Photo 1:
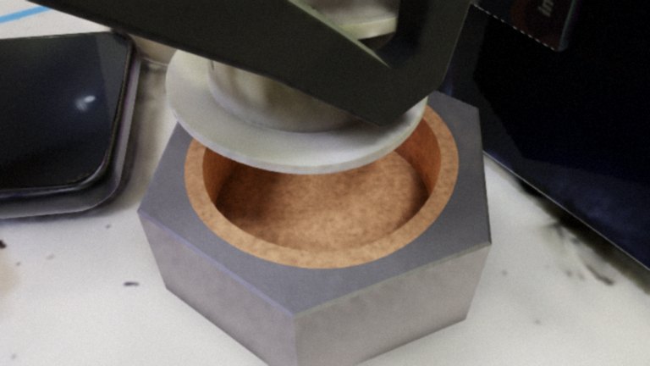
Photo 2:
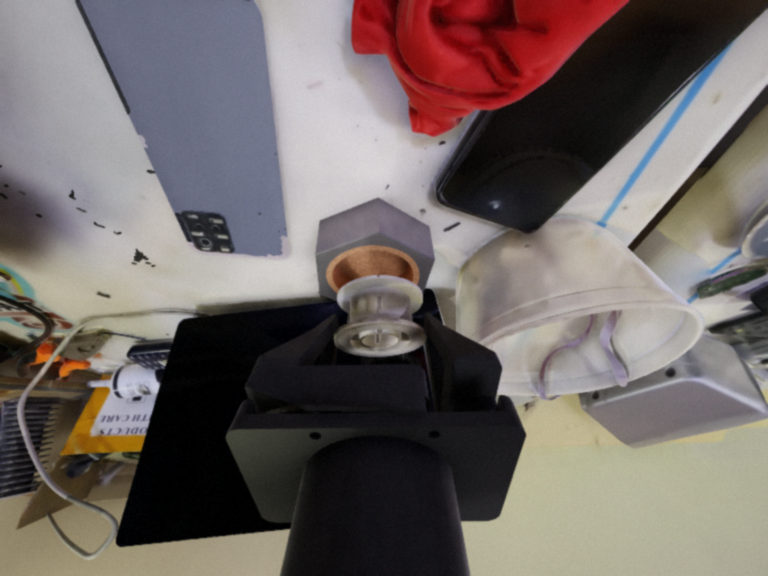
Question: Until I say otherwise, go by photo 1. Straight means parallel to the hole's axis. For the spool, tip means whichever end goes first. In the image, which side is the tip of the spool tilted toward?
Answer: Left
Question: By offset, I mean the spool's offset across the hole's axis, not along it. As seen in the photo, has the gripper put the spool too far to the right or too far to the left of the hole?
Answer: It has put it too far to the left.
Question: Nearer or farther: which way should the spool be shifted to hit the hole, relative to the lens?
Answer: Nearer
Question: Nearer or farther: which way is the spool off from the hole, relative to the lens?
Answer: Farther
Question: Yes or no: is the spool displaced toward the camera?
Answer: No
